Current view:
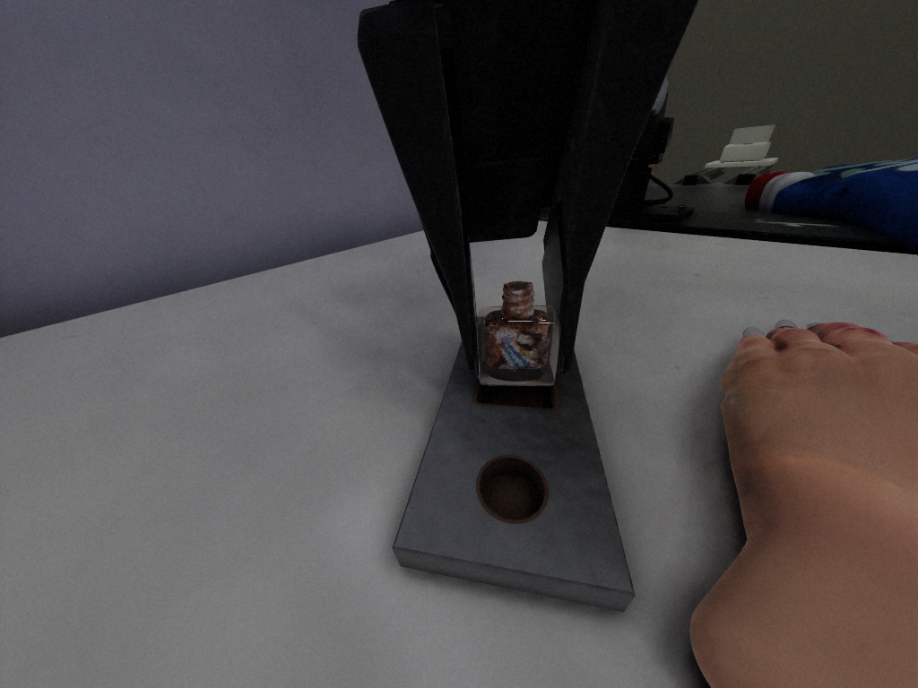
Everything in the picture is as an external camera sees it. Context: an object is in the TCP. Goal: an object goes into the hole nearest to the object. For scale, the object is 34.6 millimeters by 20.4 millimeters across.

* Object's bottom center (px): (515, 374)
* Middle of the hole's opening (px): (515, 389)
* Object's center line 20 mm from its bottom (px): (516, 339)
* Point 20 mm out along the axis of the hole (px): (516, 357)
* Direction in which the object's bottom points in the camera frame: [0.08, 0.85, 0.52]
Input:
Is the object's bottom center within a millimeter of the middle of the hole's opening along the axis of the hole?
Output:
No
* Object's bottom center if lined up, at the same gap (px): (515, 376)
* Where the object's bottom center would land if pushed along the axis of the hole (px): (514, 387)
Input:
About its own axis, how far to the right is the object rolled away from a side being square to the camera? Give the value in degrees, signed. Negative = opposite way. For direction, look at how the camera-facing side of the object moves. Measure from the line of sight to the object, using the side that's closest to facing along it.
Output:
4.4
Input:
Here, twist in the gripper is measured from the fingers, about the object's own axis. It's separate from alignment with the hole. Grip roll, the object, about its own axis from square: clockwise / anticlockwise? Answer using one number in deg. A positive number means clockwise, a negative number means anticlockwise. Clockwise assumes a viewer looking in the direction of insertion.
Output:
2.4
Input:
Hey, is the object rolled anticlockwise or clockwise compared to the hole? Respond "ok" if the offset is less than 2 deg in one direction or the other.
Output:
Anticlockwise
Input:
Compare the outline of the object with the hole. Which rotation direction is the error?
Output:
Counterclockwise
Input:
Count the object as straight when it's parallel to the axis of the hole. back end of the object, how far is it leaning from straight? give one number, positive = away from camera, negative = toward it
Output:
+1.8°
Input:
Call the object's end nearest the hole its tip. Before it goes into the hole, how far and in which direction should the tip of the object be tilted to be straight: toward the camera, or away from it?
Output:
1.8° away from the camera
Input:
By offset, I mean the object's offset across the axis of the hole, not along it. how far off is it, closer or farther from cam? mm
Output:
farther, 2 mm
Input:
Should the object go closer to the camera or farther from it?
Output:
Closer
